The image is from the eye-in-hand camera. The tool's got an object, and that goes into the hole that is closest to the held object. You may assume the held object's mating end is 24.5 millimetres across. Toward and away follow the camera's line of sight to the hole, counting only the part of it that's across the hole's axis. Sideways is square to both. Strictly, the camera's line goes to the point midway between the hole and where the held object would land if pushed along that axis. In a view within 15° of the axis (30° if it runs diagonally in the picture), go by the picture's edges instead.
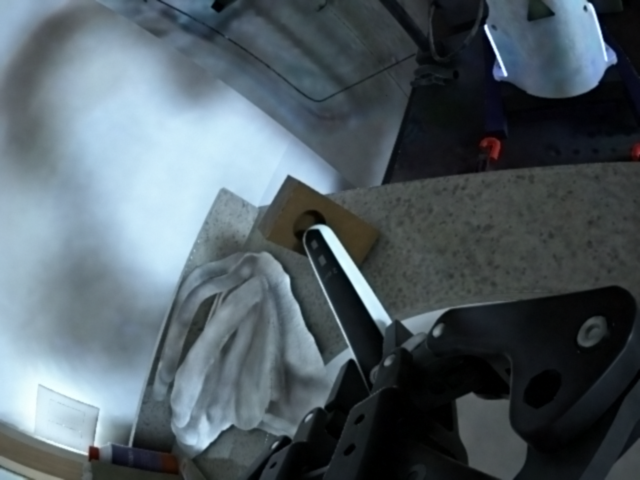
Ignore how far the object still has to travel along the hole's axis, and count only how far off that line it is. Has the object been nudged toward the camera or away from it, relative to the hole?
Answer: Away from it
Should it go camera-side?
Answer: Yes.
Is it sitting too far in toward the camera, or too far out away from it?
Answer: Too far out away from it
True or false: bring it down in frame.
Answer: False
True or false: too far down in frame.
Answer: True
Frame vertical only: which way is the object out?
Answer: Toward the bottom
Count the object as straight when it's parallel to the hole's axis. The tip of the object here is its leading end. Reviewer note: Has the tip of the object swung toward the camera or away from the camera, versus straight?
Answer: The tip has swung 2° away from the camera.
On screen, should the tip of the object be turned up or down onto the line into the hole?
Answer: down
